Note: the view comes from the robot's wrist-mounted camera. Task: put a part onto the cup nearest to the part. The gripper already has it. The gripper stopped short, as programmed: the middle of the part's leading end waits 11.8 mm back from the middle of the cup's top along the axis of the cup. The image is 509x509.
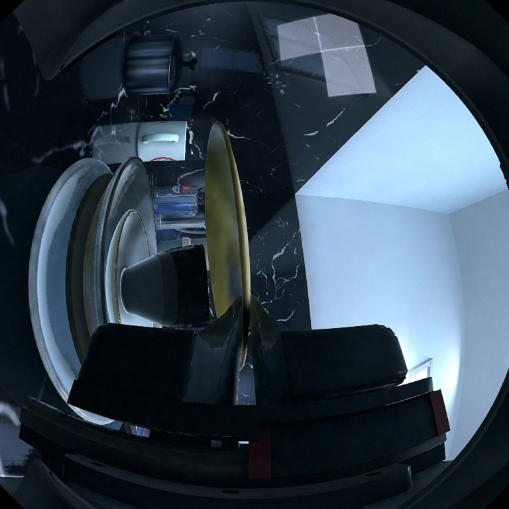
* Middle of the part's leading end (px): [215, 247]
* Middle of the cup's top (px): [204, 286]
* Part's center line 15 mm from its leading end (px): [230, 245]
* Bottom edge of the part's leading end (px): [228, 361]
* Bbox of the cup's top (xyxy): [201, 243, 209, 329]
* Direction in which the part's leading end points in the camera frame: [-0.96, 0.09, -0.26]
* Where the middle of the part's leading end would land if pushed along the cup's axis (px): [202, 247]
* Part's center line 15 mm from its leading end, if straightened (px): [230, 246]
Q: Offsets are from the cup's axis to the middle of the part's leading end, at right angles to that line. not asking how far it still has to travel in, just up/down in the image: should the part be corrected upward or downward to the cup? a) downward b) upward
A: a
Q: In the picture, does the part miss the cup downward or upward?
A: It misses upward in the picture.
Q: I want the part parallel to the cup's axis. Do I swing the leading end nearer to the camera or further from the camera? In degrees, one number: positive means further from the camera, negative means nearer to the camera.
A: -1
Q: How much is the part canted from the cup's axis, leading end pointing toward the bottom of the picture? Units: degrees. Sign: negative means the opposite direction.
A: 3
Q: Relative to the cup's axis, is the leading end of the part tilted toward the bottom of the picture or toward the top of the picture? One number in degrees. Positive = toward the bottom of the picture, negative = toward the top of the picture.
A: 3
